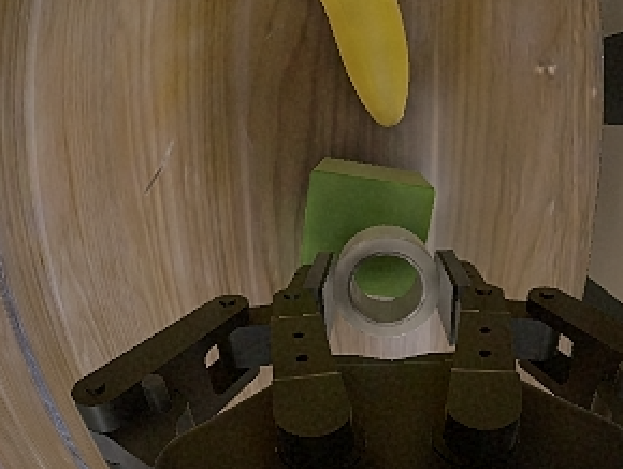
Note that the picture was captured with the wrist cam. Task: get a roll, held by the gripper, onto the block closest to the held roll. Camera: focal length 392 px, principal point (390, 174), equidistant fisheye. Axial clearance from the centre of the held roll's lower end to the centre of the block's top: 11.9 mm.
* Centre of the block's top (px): (364, 239)
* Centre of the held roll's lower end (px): (385, 271)
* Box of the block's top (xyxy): [297, 169, 437, 301]
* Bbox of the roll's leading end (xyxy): [337, 224, 432, 314]
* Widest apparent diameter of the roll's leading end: 95 px
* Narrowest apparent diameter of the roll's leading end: 89 px
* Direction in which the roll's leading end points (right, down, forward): [-0.04, -0.05, 1.00]
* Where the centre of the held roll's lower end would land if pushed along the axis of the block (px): (383, 261)
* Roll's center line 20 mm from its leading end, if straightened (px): (387, 292)
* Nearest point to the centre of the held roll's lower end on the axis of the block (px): (364, 248)
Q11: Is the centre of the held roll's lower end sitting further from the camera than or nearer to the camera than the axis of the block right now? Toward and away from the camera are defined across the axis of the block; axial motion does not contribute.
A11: Further
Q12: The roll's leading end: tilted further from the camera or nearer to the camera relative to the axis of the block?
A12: Further
